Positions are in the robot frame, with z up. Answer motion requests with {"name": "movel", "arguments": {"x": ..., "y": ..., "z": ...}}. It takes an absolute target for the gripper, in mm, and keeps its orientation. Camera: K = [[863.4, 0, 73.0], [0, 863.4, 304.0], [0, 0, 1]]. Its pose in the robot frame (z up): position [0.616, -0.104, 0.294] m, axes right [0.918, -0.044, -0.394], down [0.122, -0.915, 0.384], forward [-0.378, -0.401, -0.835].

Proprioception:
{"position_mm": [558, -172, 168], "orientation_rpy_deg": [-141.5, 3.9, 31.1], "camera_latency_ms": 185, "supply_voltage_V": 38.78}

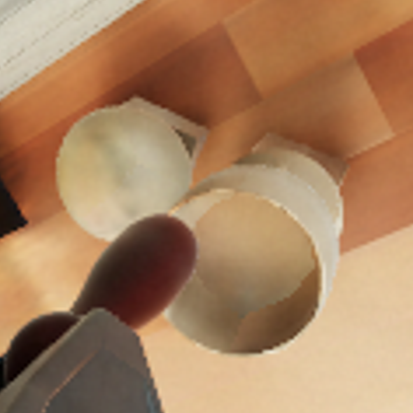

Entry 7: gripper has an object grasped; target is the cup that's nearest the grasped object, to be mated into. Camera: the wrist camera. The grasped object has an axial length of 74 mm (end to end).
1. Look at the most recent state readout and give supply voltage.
38.78 V
